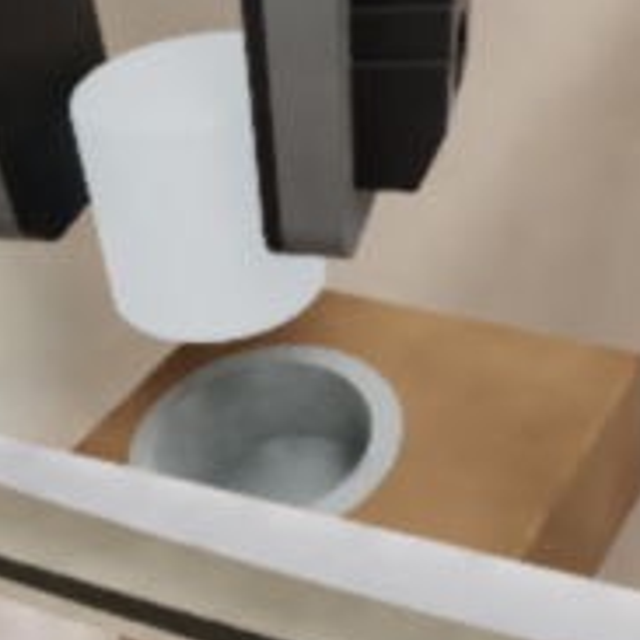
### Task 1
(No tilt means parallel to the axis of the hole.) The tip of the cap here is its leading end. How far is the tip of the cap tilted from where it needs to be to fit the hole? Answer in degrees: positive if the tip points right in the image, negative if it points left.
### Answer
-8°

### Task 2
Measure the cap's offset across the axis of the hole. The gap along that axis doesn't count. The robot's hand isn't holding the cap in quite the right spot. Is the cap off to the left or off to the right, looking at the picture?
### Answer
It's off to the right.

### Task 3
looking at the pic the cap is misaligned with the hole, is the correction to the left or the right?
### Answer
to the left

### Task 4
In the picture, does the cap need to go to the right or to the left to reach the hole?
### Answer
It needs to go to the left.

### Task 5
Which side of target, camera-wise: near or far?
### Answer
Far.

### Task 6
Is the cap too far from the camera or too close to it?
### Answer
Too far from the camera, by 1.9 mm.
